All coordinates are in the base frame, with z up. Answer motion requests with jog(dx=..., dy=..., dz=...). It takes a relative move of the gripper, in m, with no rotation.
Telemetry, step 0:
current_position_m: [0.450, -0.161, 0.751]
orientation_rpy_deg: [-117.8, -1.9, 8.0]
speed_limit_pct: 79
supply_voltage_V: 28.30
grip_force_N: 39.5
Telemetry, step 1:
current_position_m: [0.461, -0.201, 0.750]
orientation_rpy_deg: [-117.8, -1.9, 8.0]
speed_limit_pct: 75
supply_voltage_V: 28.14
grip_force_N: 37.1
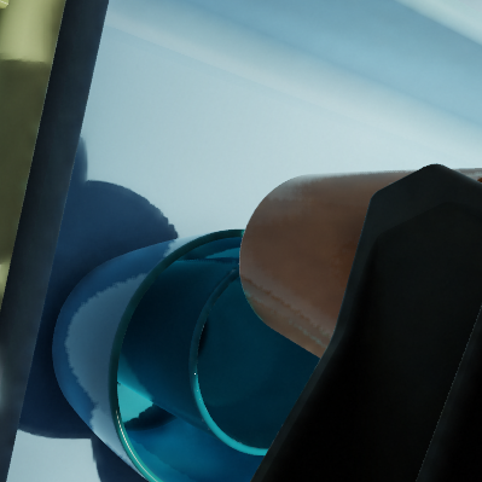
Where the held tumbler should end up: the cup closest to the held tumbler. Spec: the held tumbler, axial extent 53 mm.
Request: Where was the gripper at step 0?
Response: [0.450, -0.161, 0.751]

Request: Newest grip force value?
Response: 37.1 N
